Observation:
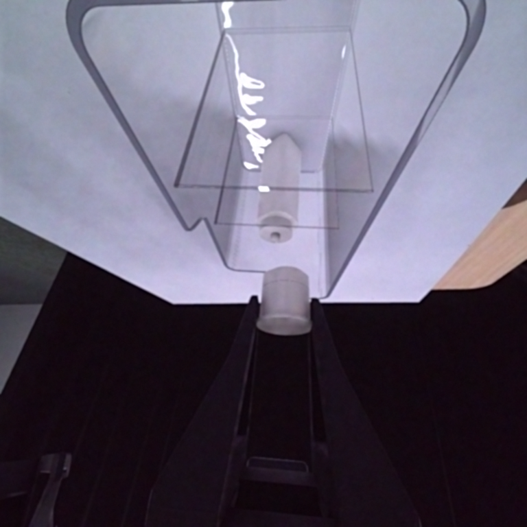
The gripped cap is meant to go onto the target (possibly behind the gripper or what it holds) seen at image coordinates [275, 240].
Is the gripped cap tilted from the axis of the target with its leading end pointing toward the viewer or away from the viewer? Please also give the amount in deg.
Away, 6°
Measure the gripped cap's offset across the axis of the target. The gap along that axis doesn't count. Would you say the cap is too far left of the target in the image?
No
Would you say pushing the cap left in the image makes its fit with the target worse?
No
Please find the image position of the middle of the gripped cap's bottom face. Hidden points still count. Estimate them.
(285, 278)
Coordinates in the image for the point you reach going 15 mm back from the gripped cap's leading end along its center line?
(285, 304)
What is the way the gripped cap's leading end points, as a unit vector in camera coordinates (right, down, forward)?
[0.07, -0.85, 0.53]
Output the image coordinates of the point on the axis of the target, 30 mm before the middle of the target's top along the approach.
(271, 291)
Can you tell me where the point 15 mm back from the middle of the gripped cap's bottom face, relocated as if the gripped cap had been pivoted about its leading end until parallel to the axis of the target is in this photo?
(284, 305)
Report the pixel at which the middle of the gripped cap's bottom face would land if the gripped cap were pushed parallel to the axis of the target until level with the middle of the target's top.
(287, 242)
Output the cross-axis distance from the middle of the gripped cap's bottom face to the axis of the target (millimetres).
7.1 mm
